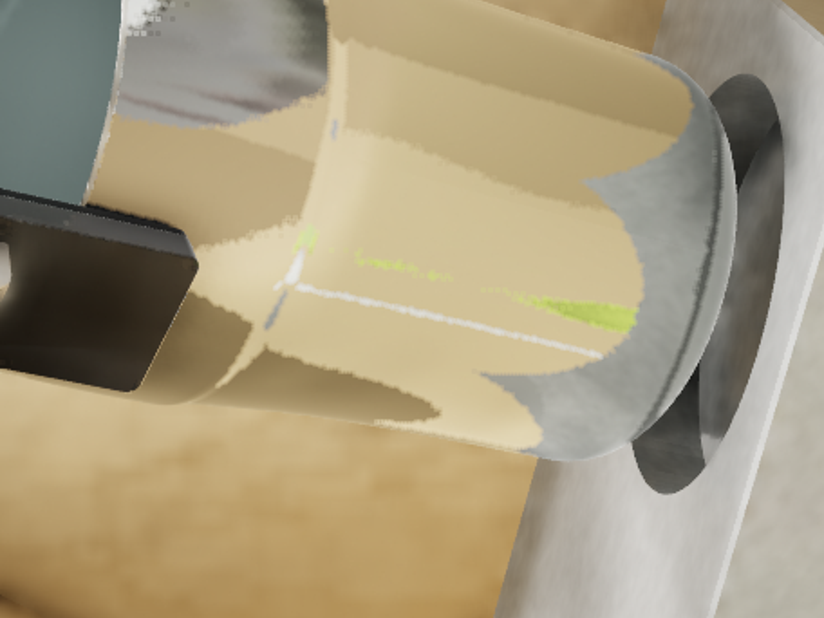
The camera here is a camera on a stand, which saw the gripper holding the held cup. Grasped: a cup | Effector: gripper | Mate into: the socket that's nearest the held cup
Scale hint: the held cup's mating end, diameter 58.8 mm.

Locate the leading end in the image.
(642, 268)
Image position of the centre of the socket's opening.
(702, 283)
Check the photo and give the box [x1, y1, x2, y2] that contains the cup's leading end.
[547, 90, 745, 446]
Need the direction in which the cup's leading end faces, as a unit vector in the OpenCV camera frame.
[0.85, 0.21, 0.49]
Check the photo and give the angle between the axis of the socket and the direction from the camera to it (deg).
72 deg
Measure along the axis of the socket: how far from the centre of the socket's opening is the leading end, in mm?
7 mm
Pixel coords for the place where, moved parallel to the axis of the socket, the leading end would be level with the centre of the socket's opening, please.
(685, 277)
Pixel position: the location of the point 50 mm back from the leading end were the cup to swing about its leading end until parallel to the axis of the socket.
(304, 198)
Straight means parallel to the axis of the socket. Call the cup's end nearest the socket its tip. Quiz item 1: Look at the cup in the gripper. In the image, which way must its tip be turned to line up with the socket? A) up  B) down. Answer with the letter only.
A
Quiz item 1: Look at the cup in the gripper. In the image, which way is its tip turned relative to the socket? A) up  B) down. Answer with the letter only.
B
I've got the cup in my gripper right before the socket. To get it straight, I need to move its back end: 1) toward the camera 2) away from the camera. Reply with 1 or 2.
2
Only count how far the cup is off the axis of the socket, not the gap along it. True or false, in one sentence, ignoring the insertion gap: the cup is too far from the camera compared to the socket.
True, it is too far from the camera.
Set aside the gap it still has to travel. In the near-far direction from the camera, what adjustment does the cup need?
Move it nearer the camera.
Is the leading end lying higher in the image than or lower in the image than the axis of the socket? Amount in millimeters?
0 mm
